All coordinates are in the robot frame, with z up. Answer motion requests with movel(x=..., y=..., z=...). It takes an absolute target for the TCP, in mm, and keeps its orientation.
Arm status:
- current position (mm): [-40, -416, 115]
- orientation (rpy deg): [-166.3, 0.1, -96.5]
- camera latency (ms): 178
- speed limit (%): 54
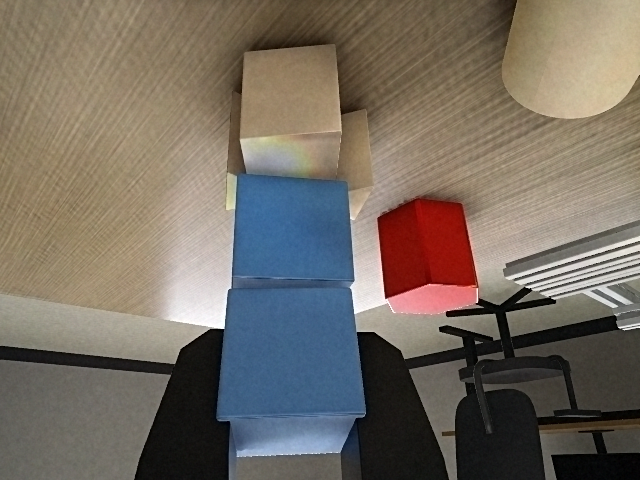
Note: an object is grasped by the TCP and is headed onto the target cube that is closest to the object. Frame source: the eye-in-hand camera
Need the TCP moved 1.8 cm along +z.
movel(x=-40, y=-416, z=133)

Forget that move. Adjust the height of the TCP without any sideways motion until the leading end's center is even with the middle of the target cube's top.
movel(x=-40, y=-416, z=110)
